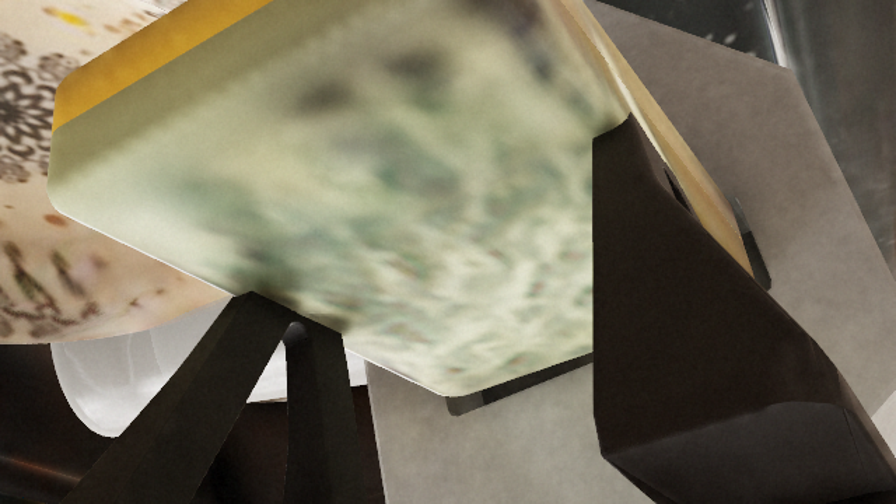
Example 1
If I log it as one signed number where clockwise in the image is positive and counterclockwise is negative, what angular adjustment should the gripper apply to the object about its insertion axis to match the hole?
-4°
